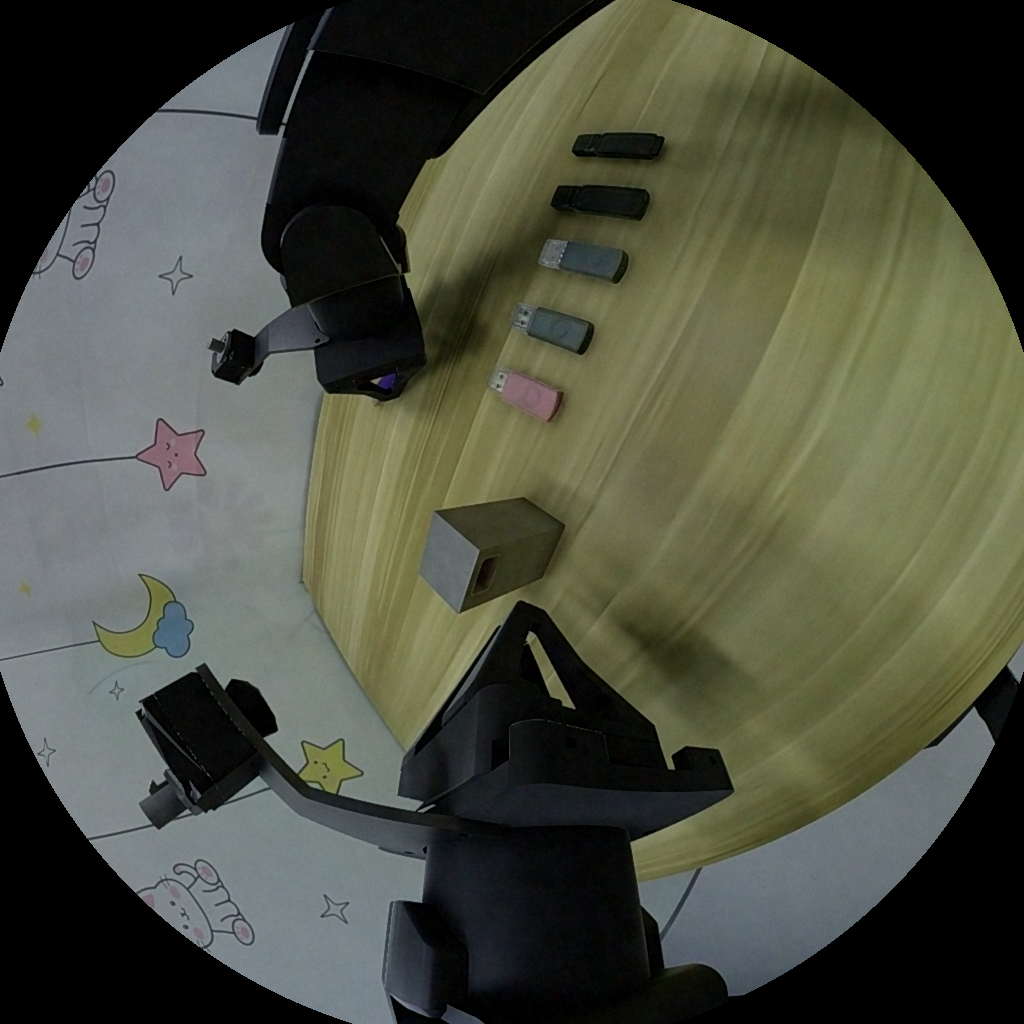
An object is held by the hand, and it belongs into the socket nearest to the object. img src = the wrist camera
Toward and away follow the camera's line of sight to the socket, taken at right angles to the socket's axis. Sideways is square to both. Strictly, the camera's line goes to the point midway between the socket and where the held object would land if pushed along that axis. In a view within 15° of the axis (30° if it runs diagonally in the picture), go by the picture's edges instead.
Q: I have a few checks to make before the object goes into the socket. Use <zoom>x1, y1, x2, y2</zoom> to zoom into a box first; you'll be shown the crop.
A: <zoom>440, 530, 550, 640</zoom>
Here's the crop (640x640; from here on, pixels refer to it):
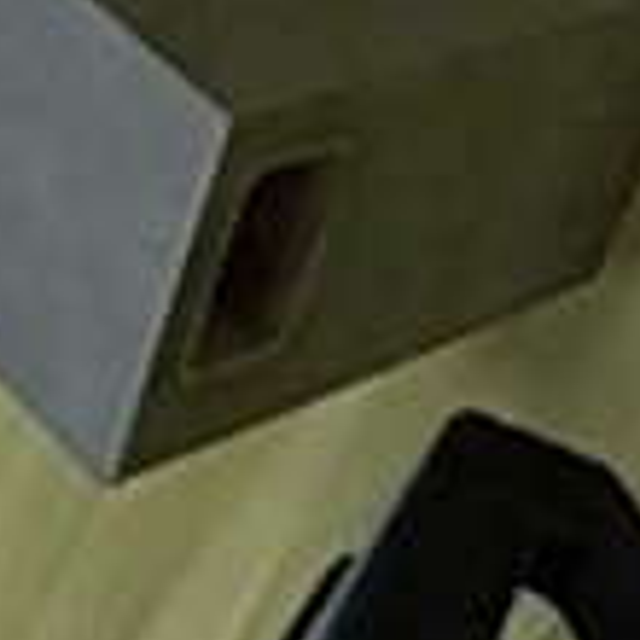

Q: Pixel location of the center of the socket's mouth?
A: (267, 262)

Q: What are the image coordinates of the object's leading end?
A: (418, 470)

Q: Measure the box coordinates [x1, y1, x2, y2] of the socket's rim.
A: [182, 142, 355, 379]

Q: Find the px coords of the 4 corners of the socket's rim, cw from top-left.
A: (252, 174), (355, 142), (282, 341), (182, 379)

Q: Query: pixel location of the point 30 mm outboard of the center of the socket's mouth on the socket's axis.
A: (545, 502)

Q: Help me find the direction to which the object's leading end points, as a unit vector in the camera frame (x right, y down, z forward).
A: [-0.67, -0.62, 0.41]

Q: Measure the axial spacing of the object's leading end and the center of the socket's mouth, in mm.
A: 16.0

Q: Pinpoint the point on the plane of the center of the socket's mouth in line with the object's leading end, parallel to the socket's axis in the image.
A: (284, 351)

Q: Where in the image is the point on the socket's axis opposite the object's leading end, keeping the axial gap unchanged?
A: (409, 386)

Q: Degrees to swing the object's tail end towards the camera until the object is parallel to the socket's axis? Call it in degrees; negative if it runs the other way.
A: 8

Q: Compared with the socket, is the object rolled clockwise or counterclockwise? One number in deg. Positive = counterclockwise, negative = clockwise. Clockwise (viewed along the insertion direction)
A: -7

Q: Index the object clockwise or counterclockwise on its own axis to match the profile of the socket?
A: counterclockwise

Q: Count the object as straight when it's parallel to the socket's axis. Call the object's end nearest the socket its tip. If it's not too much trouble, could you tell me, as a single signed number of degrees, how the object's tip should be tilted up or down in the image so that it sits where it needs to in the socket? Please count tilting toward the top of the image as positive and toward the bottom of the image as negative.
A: -5°

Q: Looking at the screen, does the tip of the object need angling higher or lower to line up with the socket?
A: Lower

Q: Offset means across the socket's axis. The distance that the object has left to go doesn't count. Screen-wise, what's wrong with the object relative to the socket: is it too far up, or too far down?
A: It's too far down on the screen.

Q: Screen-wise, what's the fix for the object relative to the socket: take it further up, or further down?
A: Take it further up on the screen.

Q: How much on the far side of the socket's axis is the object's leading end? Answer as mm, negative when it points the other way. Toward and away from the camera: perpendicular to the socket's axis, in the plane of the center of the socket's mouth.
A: 12.6
